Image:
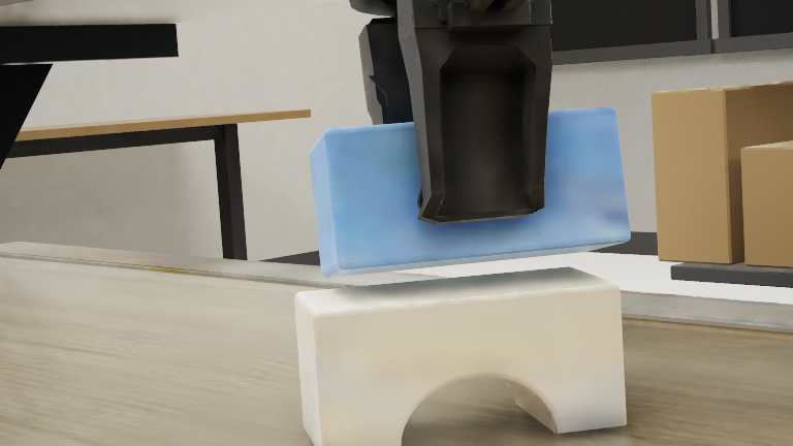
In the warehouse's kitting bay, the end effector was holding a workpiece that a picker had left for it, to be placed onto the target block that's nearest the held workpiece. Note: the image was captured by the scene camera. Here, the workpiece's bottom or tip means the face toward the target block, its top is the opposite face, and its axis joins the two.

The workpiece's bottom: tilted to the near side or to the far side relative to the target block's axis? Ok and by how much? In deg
10° to the near side
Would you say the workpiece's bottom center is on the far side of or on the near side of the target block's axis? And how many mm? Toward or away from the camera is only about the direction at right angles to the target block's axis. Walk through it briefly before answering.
Bottom at (473, 260), target block at (452, 287)
Gap along the axis ≈ 4.4 mm
Pushed straight on, it lands at (474, 281)
Its miss has a component of 4.5 px to the far side
Scale that way ≈ 0.72 px/mm
Offset = 4.5 / 0.72 = 6.2 mm
Answer: 6.2 mm to the far side
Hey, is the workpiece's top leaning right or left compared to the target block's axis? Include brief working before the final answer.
Bottom at (473, 260)
10 mm back along its center line: (467, 212)
If it were straight, that would be at (470, 212)
The difference has a component of 2.5 px left
At about 4.81 px/mm, that's 2.5 / 4.81 = 0.5 mm
Its top leans asin(0.5 / 10) = 3° that way, so its bottom points right
Answer: left
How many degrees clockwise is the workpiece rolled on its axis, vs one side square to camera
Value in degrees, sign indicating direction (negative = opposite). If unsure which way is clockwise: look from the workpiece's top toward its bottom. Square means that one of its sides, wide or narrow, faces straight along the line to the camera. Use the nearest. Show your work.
Across its bottom, its midline runs from (329, 274) to (610, 246)
Square to the camera, that would run from (329, 276) to (618, 244)
So it's rolled about 14° counterclockwise
Answer: -14
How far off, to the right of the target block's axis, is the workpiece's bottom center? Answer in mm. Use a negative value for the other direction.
+4.5
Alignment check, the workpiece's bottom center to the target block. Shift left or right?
left
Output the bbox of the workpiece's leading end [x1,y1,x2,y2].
[320, 241, 634, 278]
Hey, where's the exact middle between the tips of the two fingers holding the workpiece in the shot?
(459, 233)
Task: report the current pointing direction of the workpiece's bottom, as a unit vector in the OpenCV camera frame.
[0.11, 0.99, -0.08]
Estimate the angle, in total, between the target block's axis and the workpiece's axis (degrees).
11
